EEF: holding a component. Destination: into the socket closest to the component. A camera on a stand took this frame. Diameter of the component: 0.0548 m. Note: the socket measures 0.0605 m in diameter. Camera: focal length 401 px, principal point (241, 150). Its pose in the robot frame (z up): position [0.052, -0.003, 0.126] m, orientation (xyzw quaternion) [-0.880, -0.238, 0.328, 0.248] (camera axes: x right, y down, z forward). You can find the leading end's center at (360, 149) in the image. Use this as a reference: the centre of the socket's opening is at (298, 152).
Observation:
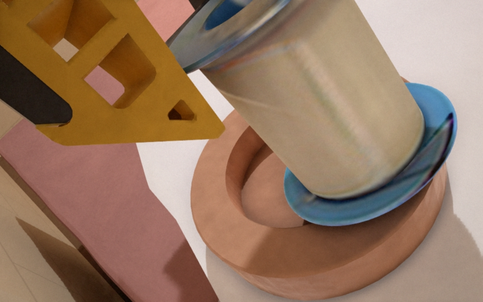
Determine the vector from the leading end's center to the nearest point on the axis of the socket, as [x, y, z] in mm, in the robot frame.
[-27.5, -2.6, 0.0]

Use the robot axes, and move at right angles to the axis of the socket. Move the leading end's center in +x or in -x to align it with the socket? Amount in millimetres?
28 mm -x

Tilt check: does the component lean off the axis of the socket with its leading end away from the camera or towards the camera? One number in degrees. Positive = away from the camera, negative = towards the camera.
-13

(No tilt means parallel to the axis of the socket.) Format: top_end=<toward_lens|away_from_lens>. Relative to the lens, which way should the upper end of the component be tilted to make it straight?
top_end=toward_lens

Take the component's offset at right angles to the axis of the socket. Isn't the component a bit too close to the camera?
Yes

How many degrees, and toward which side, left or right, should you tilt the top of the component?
9 degrees, right

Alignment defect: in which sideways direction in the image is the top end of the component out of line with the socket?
Left
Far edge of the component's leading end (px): (336, 109)
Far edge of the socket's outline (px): (276, 104)
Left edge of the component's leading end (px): (287, 199)
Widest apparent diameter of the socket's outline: 169 px
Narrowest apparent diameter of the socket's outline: 123 px
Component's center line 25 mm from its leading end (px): (316, 90)
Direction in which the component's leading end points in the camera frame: [0.62, 0.64, 0.45]
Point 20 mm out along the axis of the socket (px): (275, 116)
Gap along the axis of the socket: 10 mm
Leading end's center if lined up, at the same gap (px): (287, 135)
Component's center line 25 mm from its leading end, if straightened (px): (335, 92)
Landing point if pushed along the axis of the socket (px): (369, 168)
